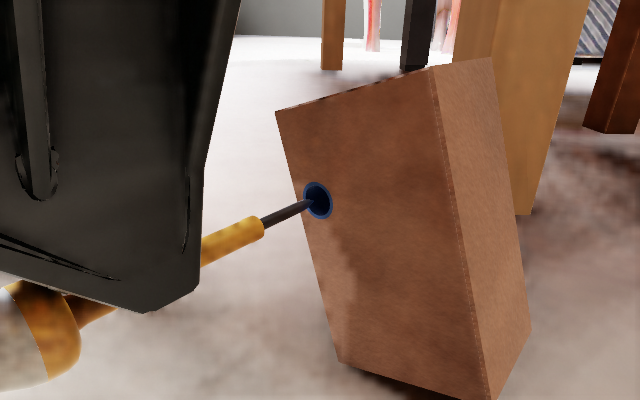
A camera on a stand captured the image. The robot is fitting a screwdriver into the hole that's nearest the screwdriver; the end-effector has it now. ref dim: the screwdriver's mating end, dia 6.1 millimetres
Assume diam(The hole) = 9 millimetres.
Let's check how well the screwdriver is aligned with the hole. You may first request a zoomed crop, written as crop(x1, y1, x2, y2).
crop(240, 140, 350, 250)
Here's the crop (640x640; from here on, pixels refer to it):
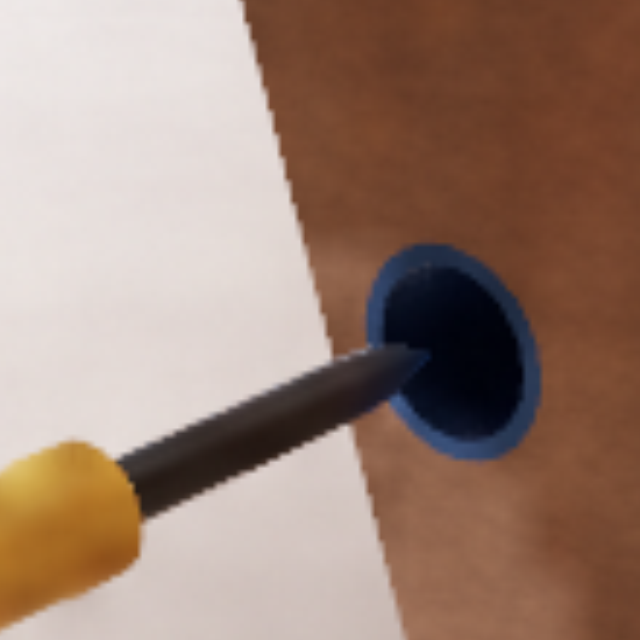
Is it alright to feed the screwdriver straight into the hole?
Yes. It's lined up and straight, so push it straight in.
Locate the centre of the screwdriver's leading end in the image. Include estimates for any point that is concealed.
(423, 353)
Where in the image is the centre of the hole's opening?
(450, 353)
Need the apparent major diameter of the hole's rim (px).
186 px
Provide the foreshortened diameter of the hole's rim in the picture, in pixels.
131 px
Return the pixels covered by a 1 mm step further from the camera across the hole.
14.6
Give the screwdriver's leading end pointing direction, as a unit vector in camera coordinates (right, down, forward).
[0.64, -0.30, 0.71]
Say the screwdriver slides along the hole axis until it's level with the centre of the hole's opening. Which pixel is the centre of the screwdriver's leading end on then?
(449, 340)
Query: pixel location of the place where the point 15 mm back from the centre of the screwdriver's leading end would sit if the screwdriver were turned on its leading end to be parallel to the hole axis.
(197, 458)
